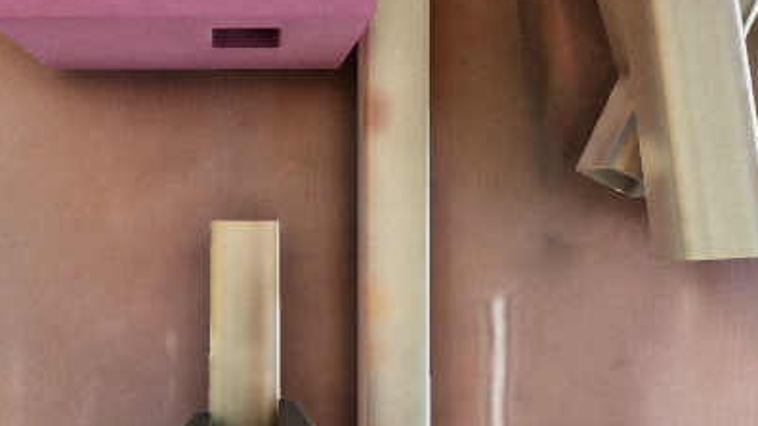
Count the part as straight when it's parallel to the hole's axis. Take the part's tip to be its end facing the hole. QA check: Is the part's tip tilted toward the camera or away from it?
The tip is tilted 8° away from the camera.
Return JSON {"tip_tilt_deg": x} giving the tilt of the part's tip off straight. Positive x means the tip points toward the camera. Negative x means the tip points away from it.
{"tip_tilt_deg": -8}
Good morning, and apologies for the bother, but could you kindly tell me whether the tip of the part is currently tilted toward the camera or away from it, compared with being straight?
Away
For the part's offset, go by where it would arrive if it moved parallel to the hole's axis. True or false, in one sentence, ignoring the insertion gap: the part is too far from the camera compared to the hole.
True, it is too far from the camera.
